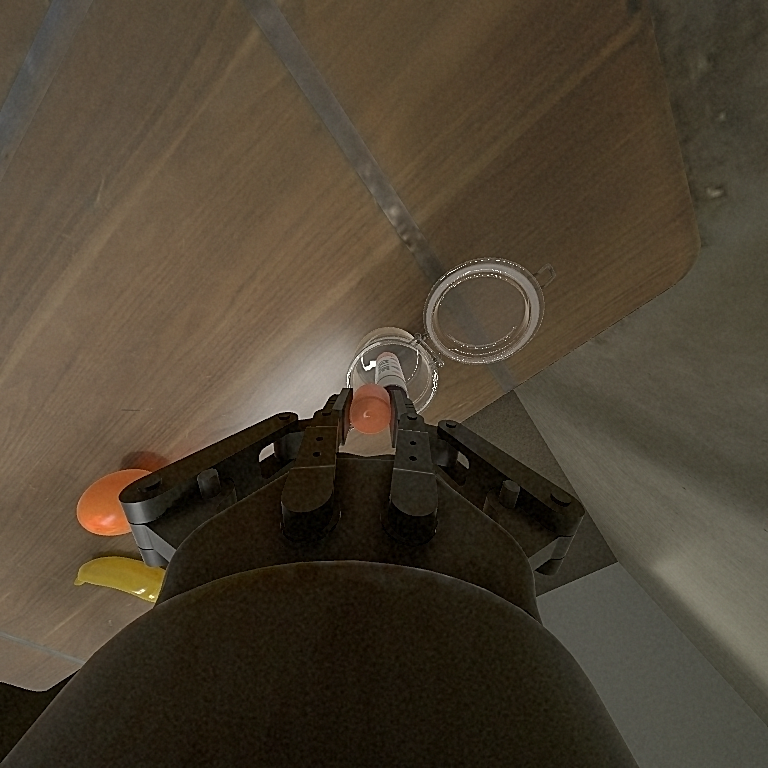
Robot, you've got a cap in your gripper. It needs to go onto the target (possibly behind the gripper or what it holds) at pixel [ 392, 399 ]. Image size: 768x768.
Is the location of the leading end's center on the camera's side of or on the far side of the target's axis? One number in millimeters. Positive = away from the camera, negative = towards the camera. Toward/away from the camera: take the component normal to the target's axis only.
-2.0
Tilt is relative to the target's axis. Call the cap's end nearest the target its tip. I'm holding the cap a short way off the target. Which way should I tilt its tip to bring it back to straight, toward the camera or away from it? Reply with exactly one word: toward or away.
toward
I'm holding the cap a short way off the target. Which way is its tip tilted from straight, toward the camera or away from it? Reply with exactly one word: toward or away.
away
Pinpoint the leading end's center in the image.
[371, 400]
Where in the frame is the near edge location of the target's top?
[392, 383]
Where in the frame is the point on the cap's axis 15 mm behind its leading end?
[370, 409]
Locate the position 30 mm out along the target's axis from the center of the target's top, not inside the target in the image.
[395, 419]
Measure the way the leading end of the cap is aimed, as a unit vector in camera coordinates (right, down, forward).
[-0.02, -0.32, 0.95]
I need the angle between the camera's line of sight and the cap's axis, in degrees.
23 degrees
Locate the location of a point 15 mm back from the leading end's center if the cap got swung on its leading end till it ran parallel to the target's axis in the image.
[370, 410]
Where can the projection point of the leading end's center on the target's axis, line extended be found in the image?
[392, 402]
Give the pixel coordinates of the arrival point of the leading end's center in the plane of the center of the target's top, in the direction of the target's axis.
[371, 397]
